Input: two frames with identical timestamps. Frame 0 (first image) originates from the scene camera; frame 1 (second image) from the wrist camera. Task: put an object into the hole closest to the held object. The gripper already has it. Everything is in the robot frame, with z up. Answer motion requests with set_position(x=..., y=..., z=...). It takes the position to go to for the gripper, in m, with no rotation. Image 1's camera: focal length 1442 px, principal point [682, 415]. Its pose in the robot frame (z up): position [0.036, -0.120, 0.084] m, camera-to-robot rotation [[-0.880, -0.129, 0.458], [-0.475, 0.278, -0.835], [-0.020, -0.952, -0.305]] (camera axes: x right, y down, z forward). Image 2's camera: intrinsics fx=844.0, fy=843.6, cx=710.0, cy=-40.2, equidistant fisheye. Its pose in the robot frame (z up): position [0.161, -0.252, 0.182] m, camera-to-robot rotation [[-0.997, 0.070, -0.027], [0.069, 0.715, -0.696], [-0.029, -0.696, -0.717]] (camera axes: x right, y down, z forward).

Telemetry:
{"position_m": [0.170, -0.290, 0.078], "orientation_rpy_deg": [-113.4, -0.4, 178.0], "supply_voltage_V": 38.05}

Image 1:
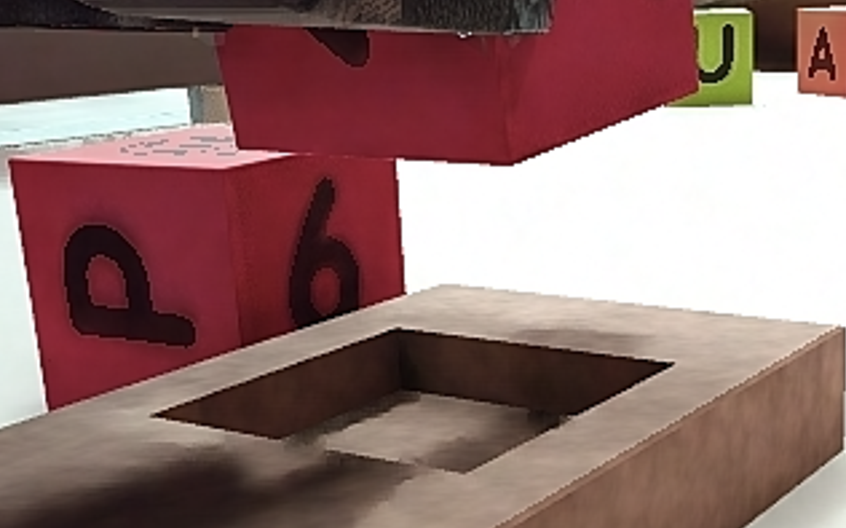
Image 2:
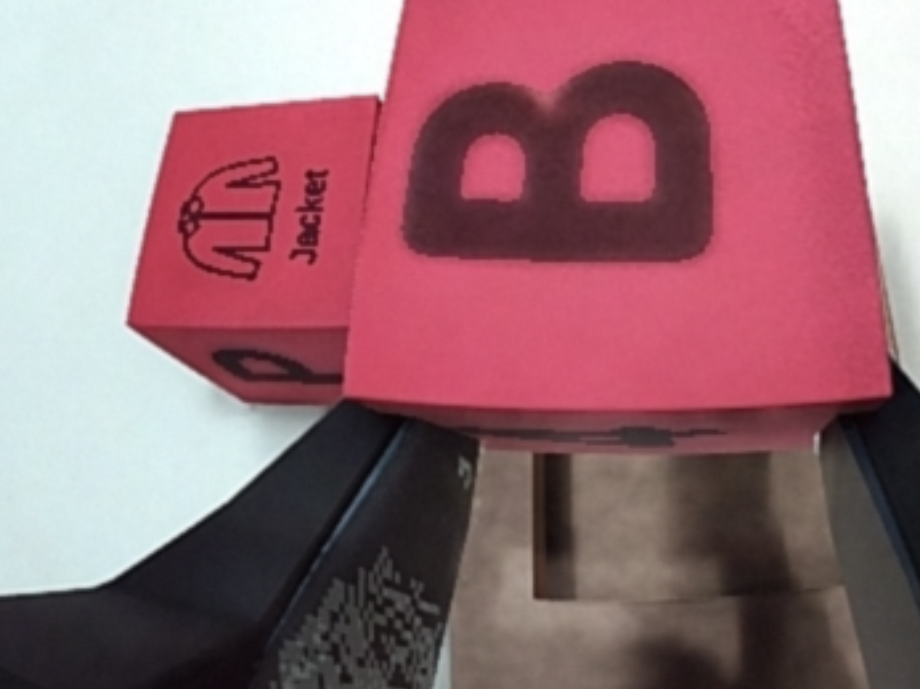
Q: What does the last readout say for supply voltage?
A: 38.05 V
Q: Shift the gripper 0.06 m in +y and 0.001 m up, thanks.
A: set_position(x=0.170, y=-0.230, z=0.079)
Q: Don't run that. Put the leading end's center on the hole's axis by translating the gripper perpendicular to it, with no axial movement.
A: set_position(x=0.169, y=-0.271, z=0.078)
